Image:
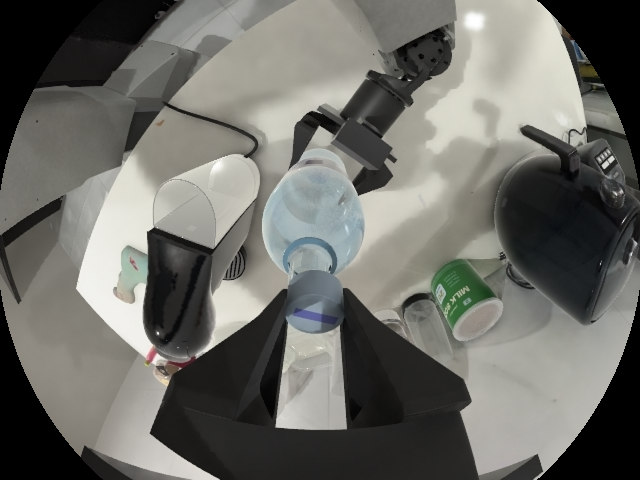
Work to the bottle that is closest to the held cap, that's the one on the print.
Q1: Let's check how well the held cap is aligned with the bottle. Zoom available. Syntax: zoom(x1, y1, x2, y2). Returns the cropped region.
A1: zoom(250, 260, 360, 370)
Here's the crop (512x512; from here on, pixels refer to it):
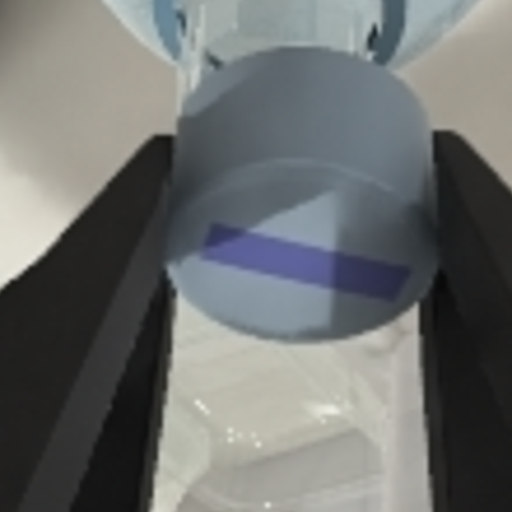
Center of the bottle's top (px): [269, 104]
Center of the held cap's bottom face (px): [303, 148]
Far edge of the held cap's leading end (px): [296, 234]
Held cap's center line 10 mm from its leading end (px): [301, 213]
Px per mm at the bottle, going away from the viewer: 6.7
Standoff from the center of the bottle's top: 5.4 mm
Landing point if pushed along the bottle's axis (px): [305, 116]
